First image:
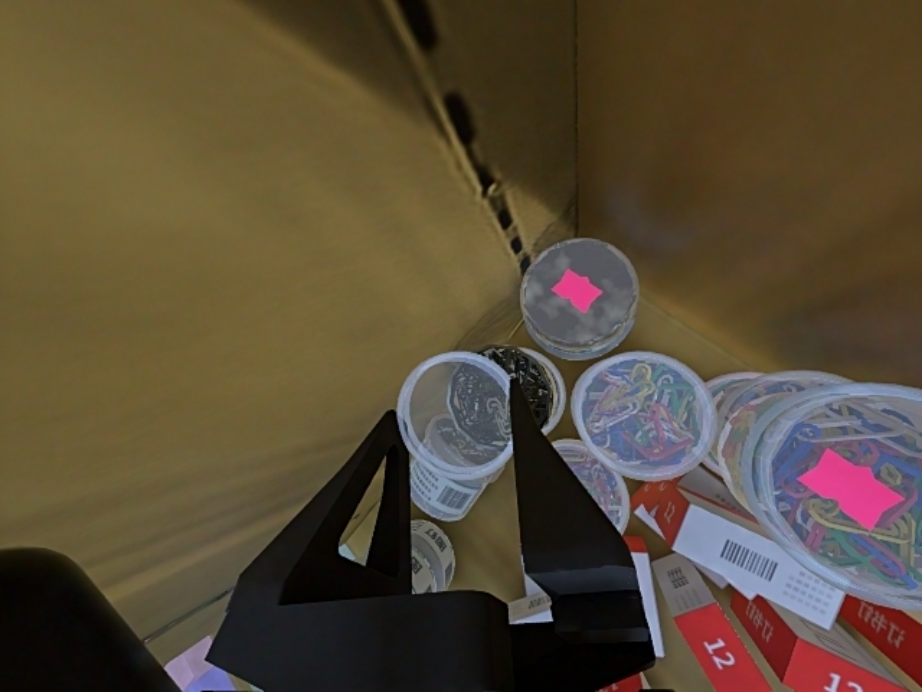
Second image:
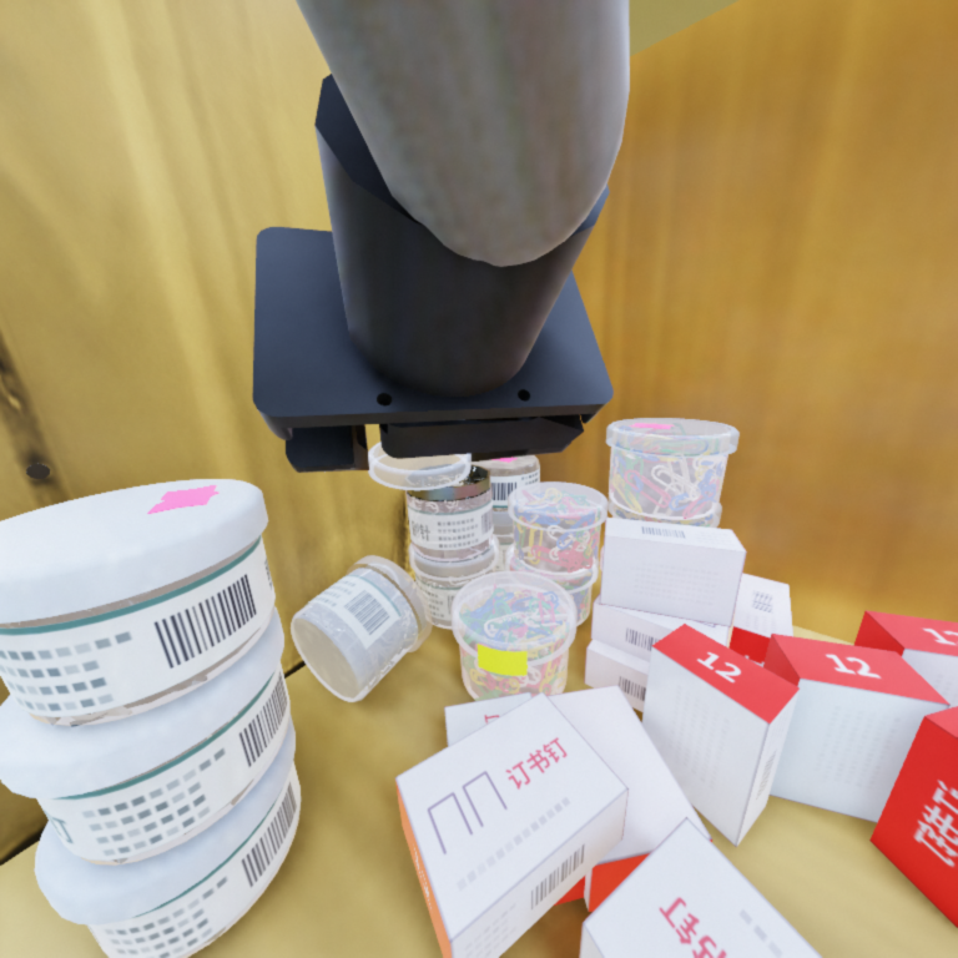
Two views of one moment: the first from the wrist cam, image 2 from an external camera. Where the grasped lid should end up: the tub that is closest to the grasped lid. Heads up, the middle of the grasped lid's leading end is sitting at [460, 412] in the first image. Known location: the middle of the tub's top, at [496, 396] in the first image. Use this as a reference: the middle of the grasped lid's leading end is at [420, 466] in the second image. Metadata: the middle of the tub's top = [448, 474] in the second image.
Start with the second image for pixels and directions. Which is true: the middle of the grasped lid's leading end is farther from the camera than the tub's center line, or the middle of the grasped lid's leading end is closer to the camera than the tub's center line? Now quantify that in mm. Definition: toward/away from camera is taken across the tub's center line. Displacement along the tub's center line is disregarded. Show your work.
The second image: leading end at [420, 466], tub at [448, 474]
The first image: leading end at [460, 412], tub at [496, 396]
Let g be the gap along the axis, d the offset away from the second image's camera, and s the offset to the right in the second image
s ≈ -15.1 mm
In the second image it looks 5.6 mm out along the axis: 0.96 g + 0.28 d + 0.01 s = 5.6
In the first image it looks 4.9 mm across the axis (down is positive): -1.0 d + 0.05 s = 4.9
Solving: g = 7.6 mm, d = -5.7 mm
Final answer: closer, 5.7 mm

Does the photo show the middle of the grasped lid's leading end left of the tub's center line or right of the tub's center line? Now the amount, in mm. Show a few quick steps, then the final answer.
Leading end at [420, 466], tub at [448, 474]
Gap along the axis ≈ 7.7 mm
Pushed straight on, it lands at [421, 479]
Its miss has a component of 26.9 px left
Scale that way ≈ 1.78 px/mm
Offset = 26.9 / 1.78 = 15.1 mm
Final answer: left, 15.1 mm

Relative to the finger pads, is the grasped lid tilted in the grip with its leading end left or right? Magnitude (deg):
Can't tell exactly from this view: somewhere between 19° left and 12° right. A closer look or another angle would help.

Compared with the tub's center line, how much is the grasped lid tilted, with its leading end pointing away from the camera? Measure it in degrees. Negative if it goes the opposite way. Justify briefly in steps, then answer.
If it were straight, the grasped lid would be seen about 75° from end-on
It's seen about 65° from end-on
Its back end leans 75 - 65 = 10° closer to the camera, so its leading end points farther from the camera
Final answer: 10
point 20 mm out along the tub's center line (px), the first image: [484, 398]
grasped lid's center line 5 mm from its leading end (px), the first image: [457, 415]
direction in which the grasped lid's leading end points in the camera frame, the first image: [0.26, -0.06, 0.96]
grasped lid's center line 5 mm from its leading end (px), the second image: [420, 457]
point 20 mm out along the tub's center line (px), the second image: [446, 440]
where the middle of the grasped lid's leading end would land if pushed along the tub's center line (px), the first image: [466, 411]

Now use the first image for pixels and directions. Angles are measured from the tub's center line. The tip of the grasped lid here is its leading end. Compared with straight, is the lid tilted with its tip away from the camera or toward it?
It's tilted with its tip away from the camera.
